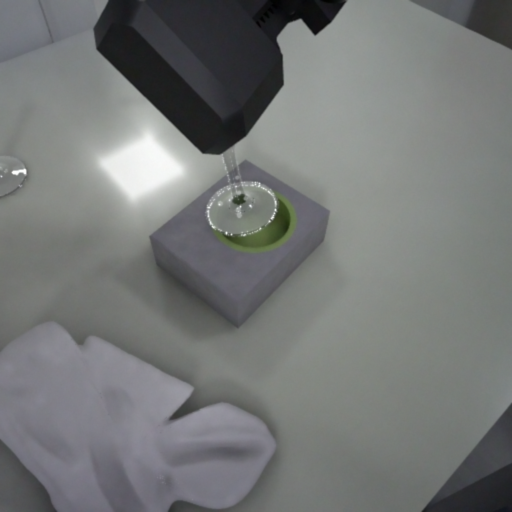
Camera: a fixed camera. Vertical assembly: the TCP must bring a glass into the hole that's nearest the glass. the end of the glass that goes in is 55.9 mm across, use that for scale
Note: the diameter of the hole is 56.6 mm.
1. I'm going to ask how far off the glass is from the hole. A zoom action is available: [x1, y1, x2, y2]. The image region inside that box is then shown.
[140, 90, 330, 280]
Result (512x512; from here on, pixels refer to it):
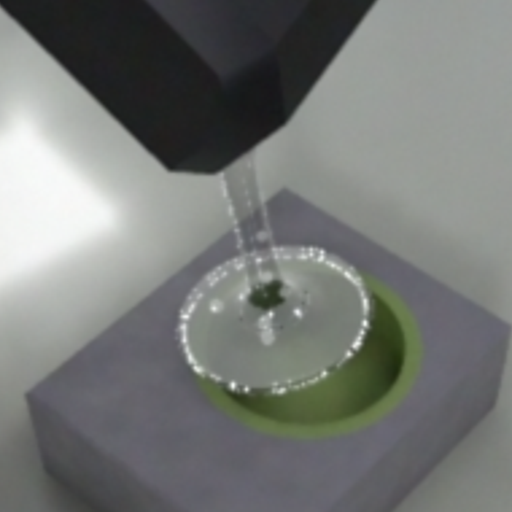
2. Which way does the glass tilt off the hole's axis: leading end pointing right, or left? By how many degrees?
Right, 9 degrees
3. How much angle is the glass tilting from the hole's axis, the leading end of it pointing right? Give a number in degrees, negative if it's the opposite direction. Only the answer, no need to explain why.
9
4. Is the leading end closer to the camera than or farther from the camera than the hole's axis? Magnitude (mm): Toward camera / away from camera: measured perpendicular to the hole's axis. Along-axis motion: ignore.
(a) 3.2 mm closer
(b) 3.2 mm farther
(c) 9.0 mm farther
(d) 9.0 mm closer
b
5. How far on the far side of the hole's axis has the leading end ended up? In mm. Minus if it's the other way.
3.2
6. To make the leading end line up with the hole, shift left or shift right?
Right
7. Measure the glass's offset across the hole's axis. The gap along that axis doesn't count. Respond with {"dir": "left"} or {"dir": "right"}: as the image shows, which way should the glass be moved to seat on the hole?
{"dir": "right"}
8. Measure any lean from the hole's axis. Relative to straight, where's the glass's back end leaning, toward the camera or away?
It's leaning away from the camera.
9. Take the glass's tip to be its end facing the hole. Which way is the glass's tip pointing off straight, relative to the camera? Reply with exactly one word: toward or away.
toward
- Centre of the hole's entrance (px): [305, 344]
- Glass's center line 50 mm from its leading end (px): [242, 182]
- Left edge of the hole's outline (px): [205, 343]
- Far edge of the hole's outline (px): [305, 271]
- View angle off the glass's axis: 46 degrees
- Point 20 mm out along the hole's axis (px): [307, 296]
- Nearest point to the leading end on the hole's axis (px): [306, 331]
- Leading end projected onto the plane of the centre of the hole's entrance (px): [274, 335]
